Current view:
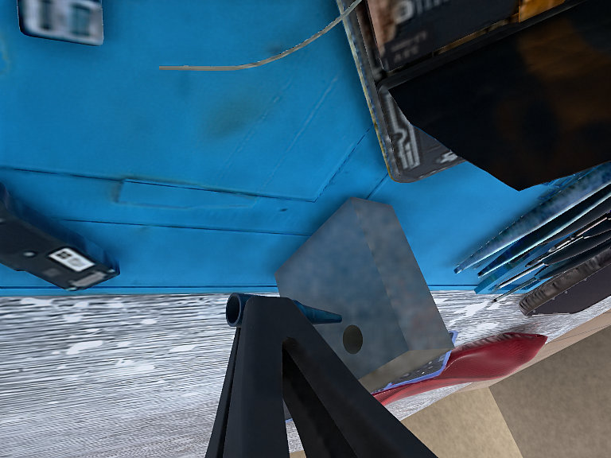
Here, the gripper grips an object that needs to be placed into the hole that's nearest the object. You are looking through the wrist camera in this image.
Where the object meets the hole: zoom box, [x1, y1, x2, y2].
[270, 260, 390, 380]
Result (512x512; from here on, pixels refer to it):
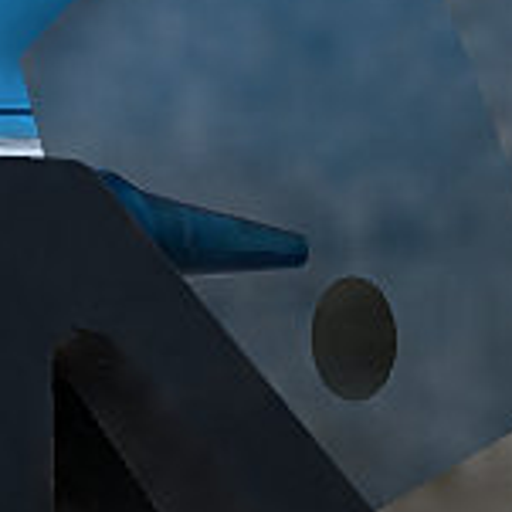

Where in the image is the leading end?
(301, 251)

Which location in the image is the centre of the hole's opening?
(353, 338)

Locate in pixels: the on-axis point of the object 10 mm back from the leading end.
(199, 242)

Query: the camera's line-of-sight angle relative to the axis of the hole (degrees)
47°

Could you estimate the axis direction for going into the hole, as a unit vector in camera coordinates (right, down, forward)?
[0.80, 0.12, 0.59]

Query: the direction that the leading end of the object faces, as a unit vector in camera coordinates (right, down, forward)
[0.81, 0.18, 0.55]

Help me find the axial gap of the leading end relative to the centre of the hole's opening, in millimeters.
1 mm

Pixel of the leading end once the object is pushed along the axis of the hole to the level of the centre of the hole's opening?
(314, 251)

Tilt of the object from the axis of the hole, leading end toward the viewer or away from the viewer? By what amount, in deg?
Toward, 2°

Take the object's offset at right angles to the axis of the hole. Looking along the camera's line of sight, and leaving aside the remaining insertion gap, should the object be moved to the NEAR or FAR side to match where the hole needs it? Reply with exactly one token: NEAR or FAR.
NEAR

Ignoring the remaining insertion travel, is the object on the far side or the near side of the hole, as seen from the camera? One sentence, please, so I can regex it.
It is on the far side.
